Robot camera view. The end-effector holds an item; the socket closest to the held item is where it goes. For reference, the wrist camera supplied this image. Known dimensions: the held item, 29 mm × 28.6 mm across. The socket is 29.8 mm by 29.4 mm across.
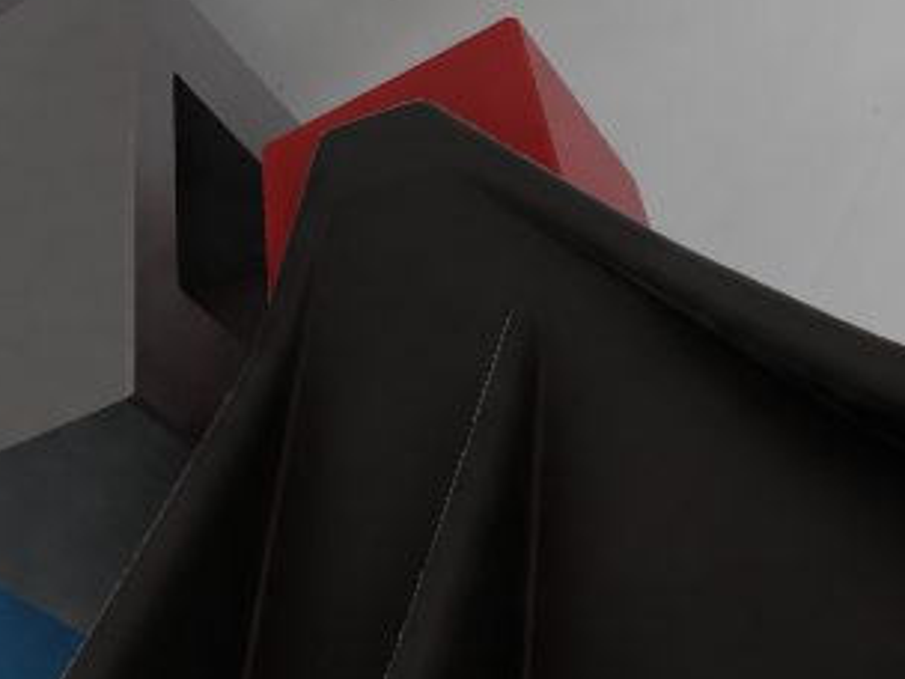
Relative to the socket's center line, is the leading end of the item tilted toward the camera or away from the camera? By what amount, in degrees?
1.3° away

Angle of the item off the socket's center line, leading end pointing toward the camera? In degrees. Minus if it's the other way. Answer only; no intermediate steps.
-1.3

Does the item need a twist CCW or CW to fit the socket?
It needs a 2.0° twist CCW.

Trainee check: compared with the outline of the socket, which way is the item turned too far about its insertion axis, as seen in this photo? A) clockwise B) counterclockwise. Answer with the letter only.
A
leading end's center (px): (344, 324)
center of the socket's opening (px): (260, 254)
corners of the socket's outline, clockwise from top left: (173, 70), (323, 227), (351, 438), (177, 289)
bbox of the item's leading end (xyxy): [258, 144, 433, 501]
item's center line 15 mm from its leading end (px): (474, 262)
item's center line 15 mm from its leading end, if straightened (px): (475, 262)
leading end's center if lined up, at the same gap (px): (296, 237)
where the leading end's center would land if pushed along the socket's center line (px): (307, 340)
